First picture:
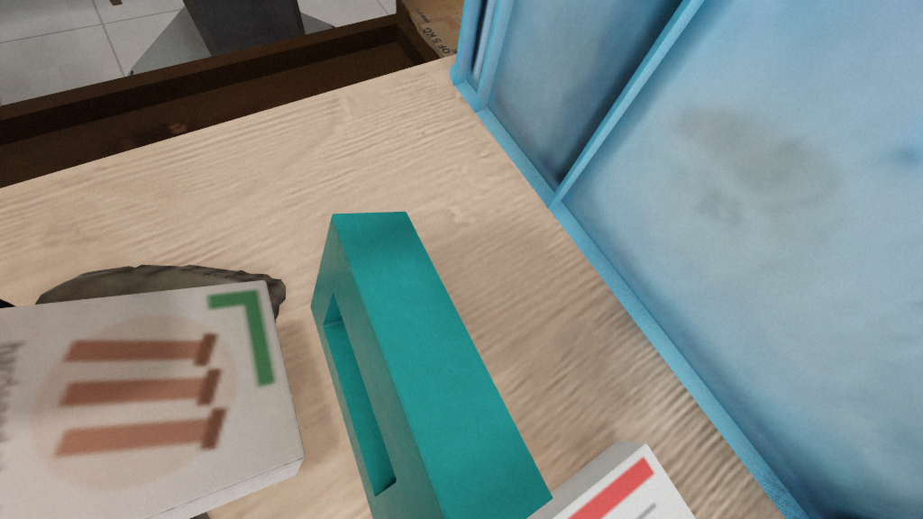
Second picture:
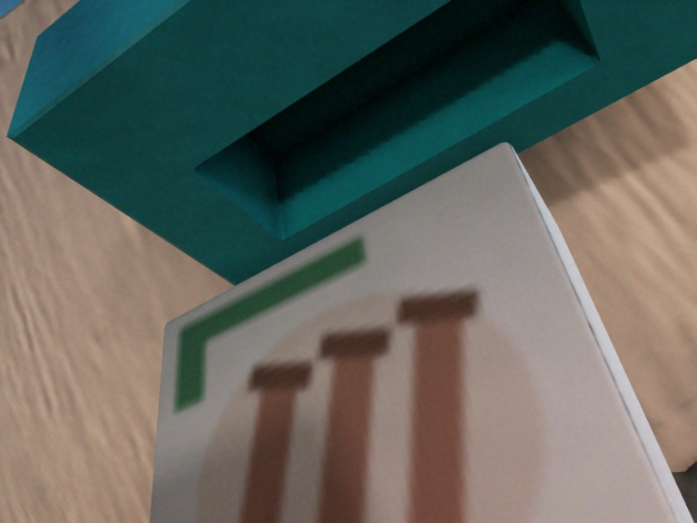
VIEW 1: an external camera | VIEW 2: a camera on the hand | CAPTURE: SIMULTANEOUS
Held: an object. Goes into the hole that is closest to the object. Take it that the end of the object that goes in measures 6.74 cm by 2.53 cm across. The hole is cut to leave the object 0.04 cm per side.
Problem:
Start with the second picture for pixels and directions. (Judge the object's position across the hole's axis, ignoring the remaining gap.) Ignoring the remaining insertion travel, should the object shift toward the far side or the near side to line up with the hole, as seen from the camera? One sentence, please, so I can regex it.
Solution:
It should shift toward the near side.

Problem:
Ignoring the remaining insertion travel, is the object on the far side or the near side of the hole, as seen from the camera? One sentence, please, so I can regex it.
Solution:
It is on the far side.

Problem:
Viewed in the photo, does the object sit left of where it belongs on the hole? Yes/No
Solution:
Yes

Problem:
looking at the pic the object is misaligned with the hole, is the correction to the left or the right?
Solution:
to the right

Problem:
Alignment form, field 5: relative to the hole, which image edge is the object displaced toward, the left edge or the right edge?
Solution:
Left edge
